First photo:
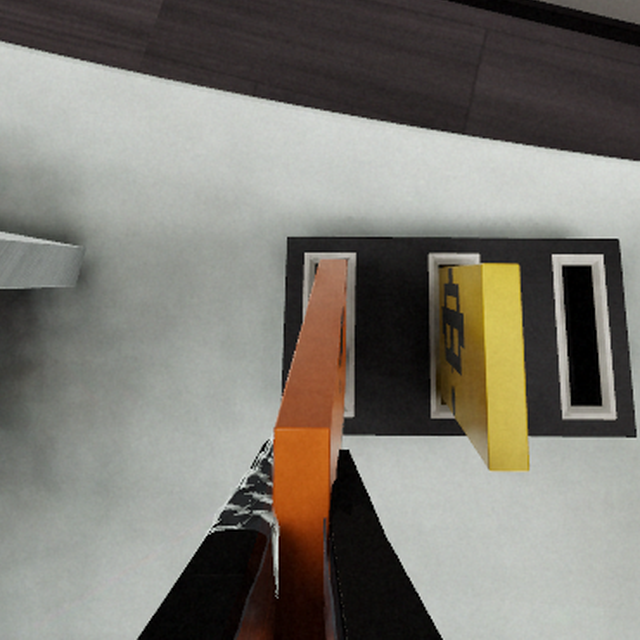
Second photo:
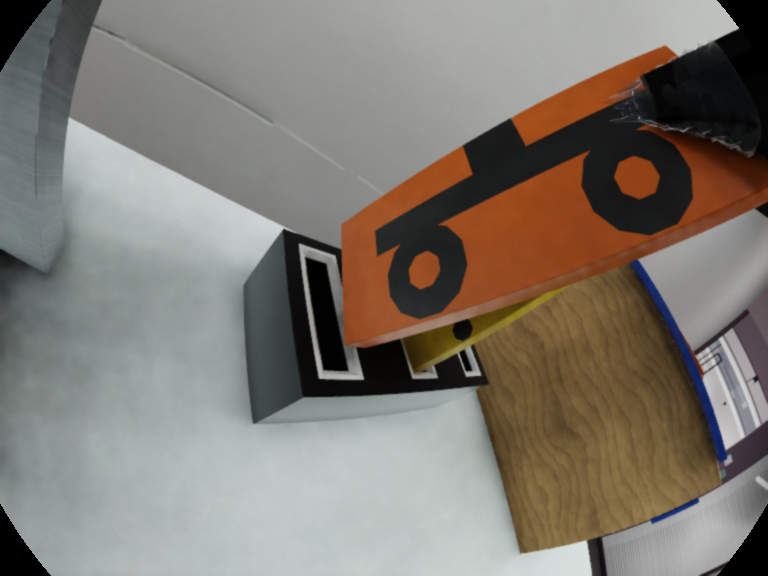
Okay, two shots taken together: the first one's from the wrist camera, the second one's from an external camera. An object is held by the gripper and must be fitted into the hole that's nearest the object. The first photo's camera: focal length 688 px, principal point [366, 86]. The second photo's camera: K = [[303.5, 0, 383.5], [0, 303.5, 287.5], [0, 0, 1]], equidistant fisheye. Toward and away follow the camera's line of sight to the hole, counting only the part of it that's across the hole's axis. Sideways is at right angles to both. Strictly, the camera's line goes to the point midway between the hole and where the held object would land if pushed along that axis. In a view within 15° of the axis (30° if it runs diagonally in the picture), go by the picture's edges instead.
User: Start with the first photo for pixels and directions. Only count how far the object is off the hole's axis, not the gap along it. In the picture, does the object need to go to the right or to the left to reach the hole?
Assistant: It needs to go to the left.

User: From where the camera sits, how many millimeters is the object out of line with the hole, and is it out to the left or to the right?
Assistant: 1 mm, to the right

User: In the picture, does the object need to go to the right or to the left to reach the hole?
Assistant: It needs to go to the left.

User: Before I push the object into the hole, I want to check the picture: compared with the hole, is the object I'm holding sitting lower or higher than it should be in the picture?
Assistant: higher

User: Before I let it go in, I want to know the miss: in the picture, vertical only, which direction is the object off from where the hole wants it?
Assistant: Up

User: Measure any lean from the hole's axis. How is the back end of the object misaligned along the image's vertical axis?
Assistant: Tilted down
